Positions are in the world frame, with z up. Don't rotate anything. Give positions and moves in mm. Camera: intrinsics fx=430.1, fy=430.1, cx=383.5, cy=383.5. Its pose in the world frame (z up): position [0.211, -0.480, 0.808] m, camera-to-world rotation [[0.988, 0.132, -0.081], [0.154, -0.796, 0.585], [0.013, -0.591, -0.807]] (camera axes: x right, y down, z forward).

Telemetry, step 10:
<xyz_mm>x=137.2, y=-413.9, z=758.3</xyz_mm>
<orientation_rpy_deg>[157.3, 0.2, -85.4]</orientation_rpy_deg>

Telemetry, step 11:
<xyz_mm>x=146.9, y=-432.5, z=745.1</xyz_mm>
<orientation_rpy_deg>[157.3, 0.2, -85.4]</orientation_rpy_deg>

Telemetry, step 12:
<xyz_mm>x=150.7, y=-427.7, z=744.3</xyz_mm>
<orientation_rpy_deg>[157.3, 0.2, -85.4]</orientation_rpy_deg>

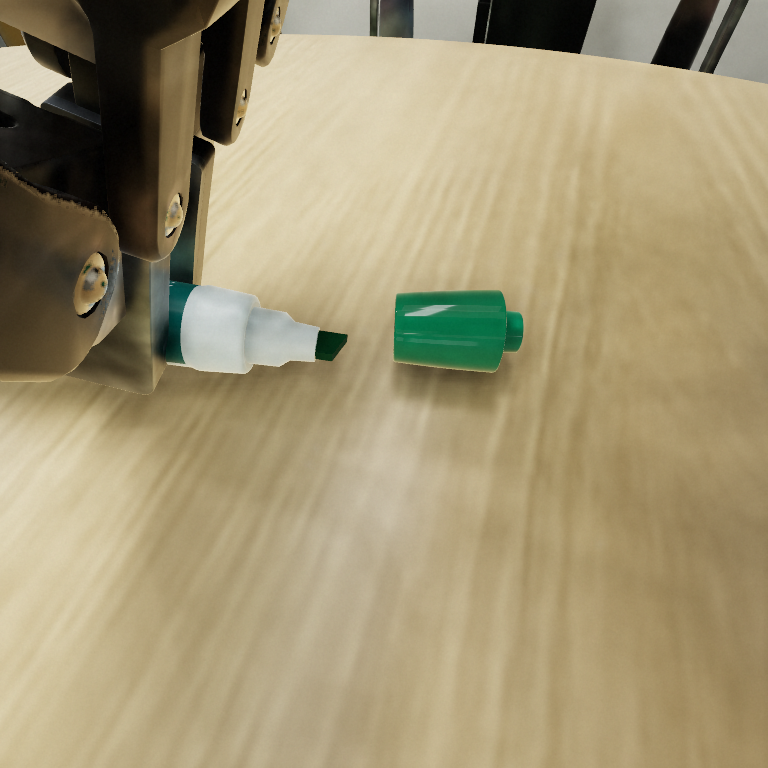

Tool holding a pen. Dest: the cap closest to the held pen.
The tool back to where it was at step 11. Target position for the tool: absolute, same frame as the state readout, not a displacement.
x=146.9, y=-432.5, z=745.1
